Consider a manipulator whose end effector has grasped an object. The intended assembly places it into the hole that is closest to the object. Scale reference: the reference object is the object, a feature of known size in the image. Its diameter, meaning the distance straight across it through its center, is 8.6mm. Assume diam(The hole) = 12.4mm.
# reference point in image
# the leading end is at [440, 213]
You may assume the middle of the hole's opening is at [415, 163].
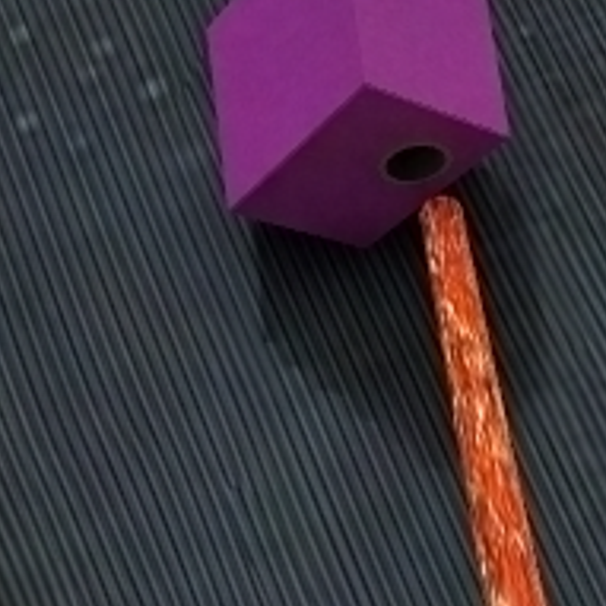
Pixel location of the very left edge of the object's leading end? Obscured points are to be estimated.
[419, 217]
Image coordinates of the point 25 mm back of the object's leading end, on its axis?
[454, 284]
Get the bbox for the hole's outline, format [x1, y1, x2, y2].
[385, 145, 445, 180]
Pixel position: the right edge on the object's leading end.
[461, 209]
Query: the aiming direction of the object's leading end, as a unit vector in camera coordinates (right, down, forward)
[-0.05, -0.75, 0.66]
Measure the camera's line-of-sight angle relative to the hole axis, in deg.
58
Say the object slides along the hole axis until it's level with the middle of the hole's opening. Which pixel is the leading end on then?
[434, 174]
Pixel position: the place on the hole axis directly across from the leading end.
[421, 202]
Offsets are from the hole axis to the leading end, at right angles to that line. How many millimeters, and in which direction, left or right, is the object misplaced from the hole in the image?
3.5 mm, right
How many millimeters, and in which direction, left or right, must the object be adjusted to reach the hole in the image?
3.5 mm, left
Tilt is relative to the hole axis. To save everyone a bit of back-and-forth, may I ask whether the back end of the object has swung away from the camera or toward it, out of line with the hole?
Toward
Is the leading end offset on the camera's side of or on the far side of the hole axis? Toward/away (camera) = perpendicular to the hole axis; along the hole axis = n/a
Far side
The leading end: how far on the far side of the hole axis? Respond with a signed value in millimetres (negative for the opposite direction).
+5.4
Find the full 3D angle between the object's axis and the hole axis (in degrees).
28
